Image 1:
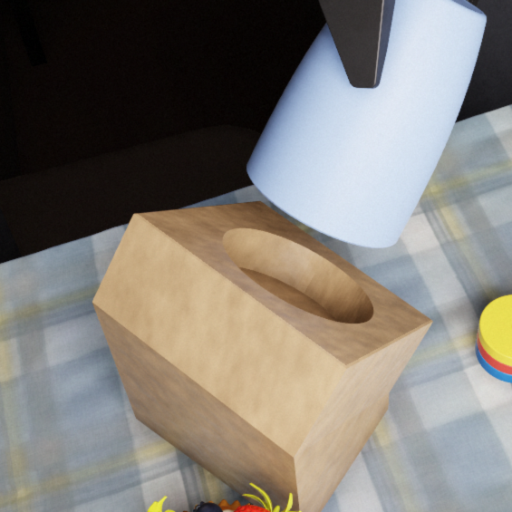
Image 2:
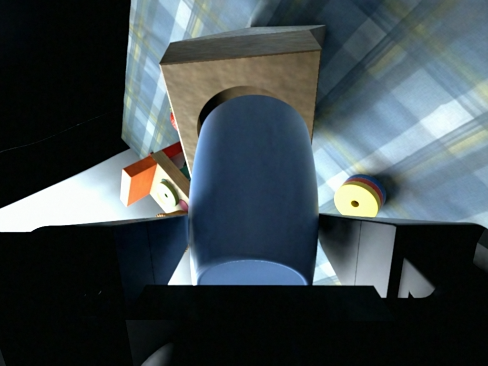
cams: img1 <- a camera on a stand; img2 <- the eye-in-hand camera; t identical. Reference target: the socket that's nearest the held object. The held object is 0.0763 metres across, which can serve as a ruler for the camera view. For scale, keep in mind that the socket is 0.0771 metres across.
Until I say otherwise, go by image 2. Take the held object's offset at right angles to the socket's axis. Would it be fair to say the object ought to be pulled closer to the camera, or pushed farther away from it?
pushed
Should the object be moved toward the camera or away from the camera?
away from the camera
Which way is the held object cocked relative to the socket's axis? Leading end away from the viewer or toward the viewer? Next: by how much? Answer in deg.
0°
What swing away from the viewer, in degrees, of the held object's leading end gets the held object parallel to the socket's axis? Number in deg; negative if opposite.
0
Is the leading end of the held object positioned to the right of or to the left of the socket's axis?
Right
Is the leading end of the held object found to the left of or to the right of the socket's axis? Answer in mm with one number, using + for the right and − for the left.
6
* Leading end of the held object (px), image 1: (322, 202)
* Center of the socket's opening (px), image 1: (299, 274)
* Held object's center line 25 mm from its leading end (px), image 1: (347, 155)
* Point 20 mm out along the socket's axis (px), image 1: (319, 237)
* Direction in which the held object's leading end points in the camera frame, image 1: [-0.46, 0.81, 0.37]
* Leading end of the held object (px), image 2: (254, 145)
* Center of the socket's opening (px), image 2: (244, 131)
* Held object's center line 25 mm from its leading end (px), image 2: (253, 168)
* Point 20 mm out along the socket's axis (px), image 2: (245, 145)
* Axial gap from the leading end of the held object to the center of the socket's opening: 32 mm
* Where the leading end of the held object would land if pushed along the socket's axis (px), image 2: (251, 121)
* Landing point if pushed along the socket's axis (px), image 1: (290, 261)
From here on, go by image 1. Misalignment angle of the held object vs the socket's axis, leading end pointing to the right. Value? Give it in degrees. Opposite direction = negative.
1
